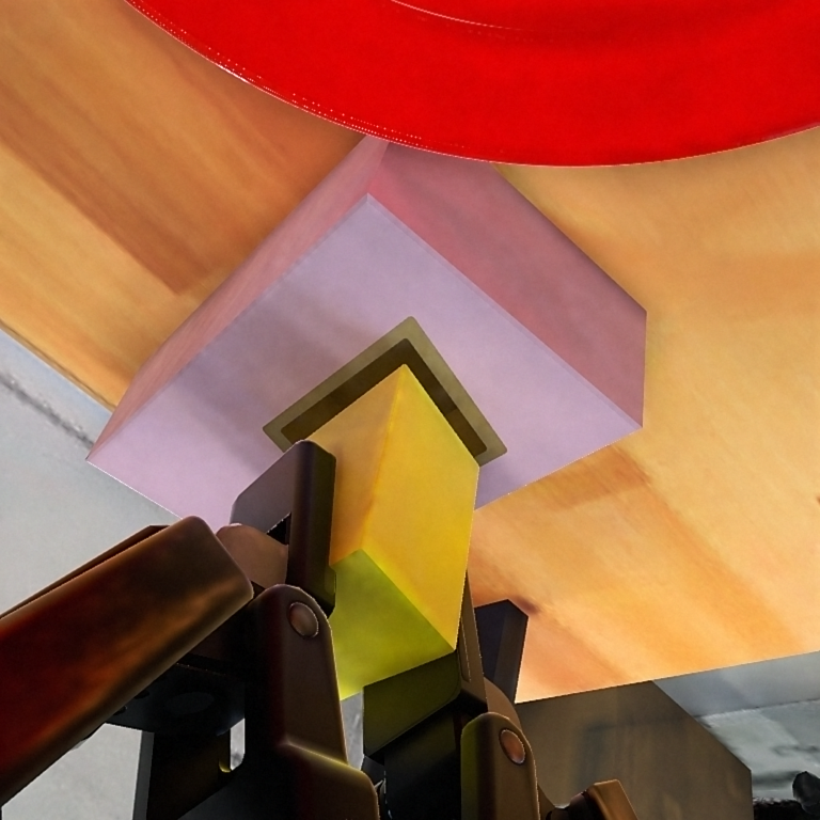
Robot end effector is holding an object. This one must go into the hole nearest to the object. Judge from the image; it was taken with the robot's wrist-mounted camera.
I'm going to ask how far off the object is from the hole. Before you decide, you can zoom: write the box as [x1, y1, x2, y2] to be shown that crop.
[170, 250, 660, 740]
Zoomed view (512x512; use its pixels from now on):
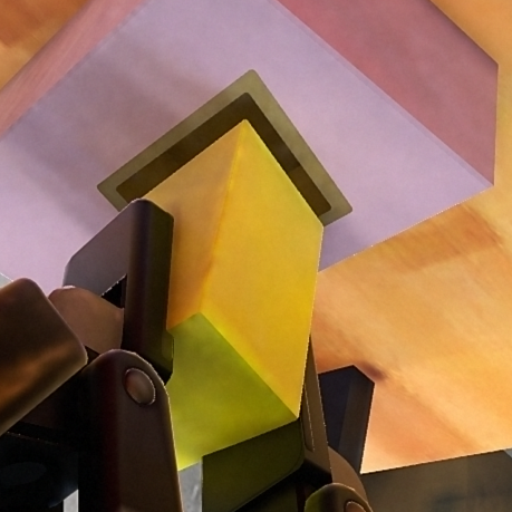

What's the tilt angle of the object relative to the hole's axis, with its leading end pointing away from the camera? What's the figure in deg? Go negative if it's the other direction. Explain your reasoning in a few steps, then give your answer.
If it were straight, the object would be seen about 52° from end-on
It's seen about 49° from end-on
Its back end leans 52 - 49 = 3° toward the camera, so its leading end points away from the camera
Answer: +3

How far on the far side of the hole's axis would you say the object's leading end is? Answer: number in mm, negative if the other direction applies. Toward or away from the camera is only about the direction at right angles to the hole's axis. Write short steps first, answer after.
Leading end at x=217, y=221, hole at x=220, y=198
Gap along the axis ≈ 5.0 mm
Pushed straight in, it lands at x=223, y=201
Its miss has a component of 1.9 px away from the camera
Scale that way ≈ 3.33 px/mm
Offset = 1.9 / 3.33 = 0.6 mm
Answer: +0.6

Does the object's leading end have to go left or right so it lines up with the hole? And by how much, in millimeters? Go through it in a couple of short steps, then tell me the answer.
Leading end at x=217, y=221, hole at x=220, y=198
Gap along the axis ≈ 5.0 mm
Pushed straight in, it lands at x=223, y=201
Its miss has a component of 3.5 px right
Scale that way ≈ 5.3 px/mm
Offset = 3.5 / 5.3 = 0.7 mm
Answer: Left, 0.7 mm

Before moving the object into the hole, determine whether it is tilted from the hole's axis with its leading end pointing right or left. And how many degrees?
Left, 2 degrees

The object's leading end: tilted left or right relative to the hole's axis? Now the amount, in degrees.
Left, 2 degrees
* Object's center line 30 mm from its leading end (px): x=184, y=357
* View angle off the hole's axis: 51 degrees
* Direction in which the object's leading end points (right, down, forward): [0.15, -0.70, 0.70]
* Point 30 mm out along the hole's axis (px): x=180, y=332
